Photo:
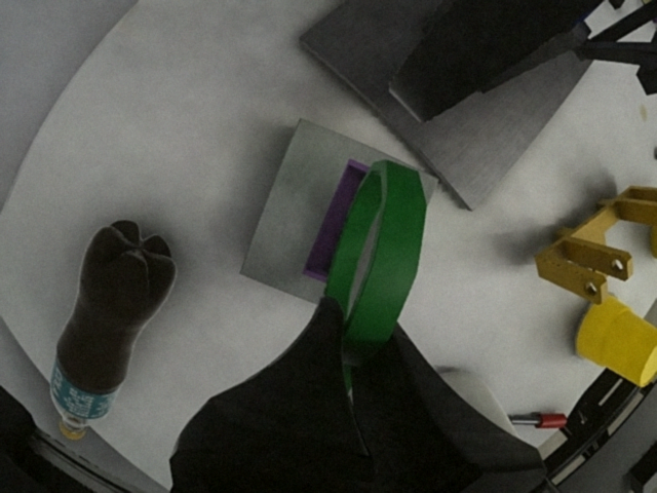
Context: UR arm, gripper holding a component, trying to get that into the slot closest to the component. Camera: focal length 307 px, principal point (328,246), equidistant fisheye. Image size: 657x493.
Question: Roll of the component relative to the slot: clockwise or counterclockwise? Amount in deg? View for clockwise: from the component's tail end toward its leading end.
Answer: 5 degrees counterclockwise
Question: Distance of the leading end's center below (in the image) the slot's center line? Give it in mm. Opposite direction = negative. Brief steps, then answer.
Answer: Leading end at (351,240), slot at (341,223)
Gap along the axis ≈ 14.8 mm
Pushed straight in, it lands at (348,235)
Its miss has a component of 11.5 px toward the bottom of the picture
Scale that way ≈ 1.89 px/mm
Offset = 11.5 / 1.89 = 6.1 mm
Final answer: 6.1
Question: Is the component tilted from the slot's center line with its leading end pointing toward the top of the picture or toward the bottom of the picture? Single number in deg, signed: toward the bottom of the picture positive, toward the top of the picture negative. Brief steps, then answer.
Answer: Leading end at (351,240)
50 mm back along its center line: (368,273)
If it were straight, that would be at (366,266)
The difference has a component of 7.3 px toward the bottom of the picture
At about 3.0 px/mm, that's 7.3 / 3.0 = 2.4 mm
Its tail end leans asin(2.4 / 50) = 3° that way, so its leading end points toward the top of the picture
Final answer: -3
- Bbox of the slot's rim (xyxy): [305, 164, 379, 280]
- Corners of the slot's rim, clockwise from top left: (348,164), (379,177), (335,280), (305,269)
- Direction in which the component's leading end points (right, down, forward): [-0.04, -0.24, 0.97]
